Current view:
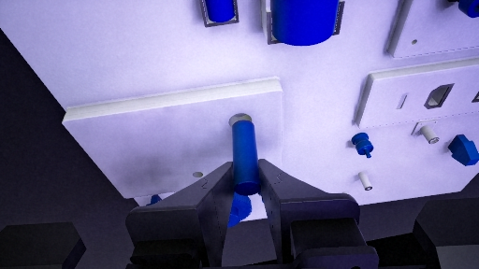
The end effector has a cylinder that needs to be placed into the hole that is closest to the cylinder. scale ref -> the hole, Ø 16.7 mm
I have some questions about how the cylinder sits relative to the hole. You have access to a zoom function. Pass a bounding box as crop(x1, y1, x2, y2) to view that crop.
crop(190, 80, 320, 210)
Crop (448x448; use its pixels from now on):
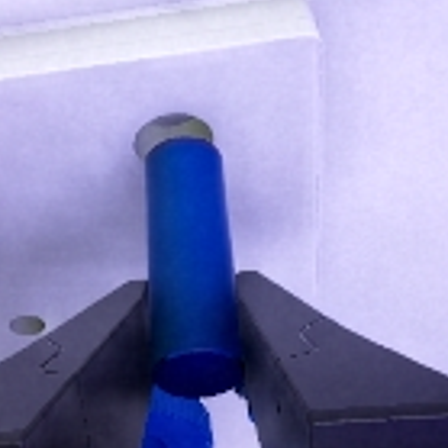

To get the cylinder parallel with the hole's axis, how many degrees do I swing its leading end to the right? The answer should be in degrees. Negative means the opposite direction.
-3

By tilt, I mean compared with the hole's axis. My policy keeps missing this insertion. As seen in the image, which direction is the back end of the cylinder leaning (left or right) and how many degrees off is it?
Left, 3 degrees

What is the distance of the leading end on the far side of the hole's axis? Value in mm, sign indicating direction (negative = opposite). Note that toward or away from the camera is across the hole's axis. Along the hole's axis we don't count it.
-2.1

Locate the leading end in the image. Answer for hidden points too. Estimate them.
[183, 162]

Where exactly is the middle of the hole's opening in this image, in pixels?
[173, 143]

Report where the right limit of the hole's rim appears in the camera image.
[213, 137]

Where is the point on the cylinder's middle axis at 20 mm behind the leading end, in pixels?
[188, 239]

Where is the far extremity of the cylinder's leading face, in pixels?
[187, 188]

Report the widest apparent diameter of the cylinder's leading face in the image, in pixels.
79 px

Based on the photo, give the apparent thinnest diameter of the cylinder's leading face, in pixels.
54 px

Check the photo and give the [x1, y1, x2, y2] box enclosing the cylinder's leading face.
[143, 134, 222, 189]

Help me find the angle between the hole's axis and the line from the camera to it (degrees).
45°

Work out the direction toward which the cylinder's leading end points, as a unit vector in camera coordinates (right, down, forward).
[-0.04, -0.74, 0.67]

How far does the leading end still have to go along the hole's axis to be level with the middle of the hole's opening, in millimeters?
7.9 mm

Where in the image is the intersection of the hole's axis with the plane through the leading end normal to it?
[177, 170]

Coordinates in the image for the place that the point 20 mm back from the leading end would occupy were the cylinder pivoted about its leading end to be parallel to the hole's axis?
[194, 238]

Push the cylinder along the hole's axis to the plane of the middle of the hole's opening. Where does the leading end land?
[179, 135]
